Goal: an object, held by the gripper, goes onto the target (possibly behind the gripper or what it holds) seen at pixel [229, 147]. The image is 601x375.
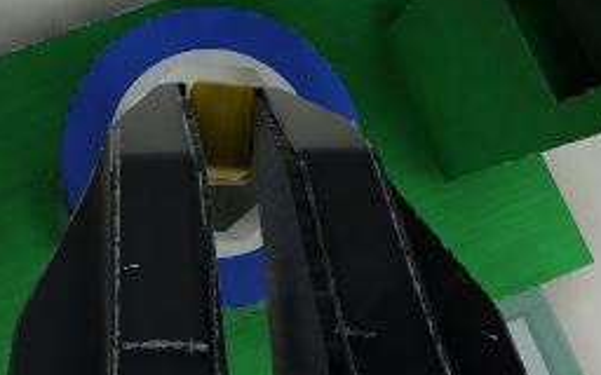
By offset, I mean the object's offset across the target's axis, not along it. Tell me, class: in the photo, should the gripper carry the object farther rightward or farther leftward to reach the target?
It should carry it farther rightward.
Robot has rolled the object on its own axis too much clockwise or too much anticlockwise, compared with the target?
clockwise
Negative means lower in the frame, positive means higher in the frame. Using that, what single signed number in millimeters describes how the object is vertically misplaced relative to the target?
-3.2 mm
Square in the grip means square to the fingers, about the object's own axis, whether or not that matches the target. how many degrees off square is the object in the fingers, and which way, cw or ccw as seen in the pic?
6.9° cw
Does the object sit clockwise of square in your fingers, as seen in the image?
Yes
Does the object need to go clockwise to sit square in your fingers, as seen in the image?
No
